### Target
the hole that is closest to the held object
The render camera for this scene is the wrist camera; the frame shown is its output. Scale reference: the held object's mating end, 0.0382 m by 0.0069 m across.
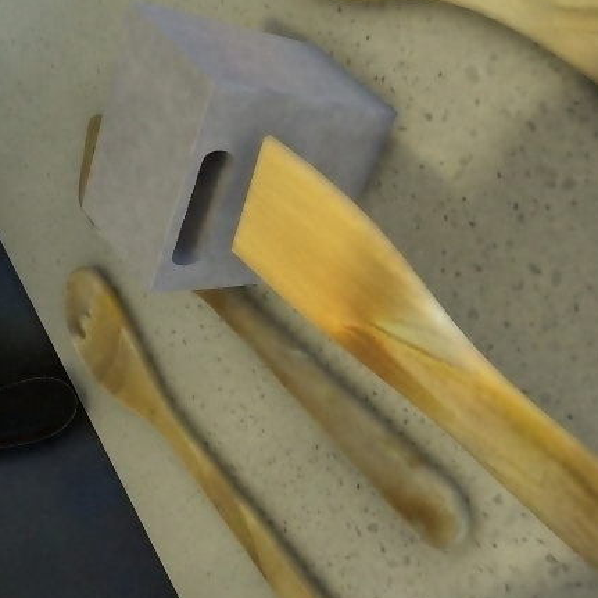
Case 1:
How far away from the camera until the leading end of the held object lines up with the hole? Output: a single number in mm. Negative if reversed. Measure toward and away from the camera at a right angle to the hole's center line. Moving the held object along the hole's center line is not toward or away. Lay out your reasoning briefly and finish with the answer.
Leading end at (250, 194), hole at (202, 210)
Gap along the axis ≈ 14.3 mm
Pushed straight in, it lands at (225, 168)
Its miss has a component of 17.2 px closer to the camera
Scale that way ≈ 2.42 px/mm
Offset = 17.2 / 2.42 = 7.1 mm
=> 7.1
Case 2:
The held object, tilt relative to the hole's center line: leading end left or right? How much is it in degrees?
left, 5°
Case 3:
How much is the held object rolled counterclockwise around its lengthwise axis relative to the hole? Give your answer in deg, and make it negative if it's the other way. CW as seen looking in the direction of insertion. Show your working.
Across its leading end, its midline runs from (234, 250) to (268, 134)
Matched to the hole, that would run from (234, 250) to (268, 134)
So it's rolled about 0°
=> 0
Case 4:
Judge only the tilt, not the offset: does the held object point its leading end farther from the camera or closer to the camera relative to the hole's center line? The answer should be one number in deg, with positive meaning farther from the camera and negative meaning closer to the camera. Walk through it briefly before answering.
If it were straight, the held object would be seen about 48° from end-on
It's seen about 46° from end-on
Its back end leans 48 - 46 = 2° closer to the camera, so its leading end points farther from the camera
=> 2
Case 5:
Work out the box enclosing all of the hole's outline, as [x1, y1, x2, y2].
[172, 150, 233, 265]
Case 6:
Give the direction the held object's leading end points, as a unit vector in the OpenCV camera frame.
[-0.69, -0.58, 0.43]
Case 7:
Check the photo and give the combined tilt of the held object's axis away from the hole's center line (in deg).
5°
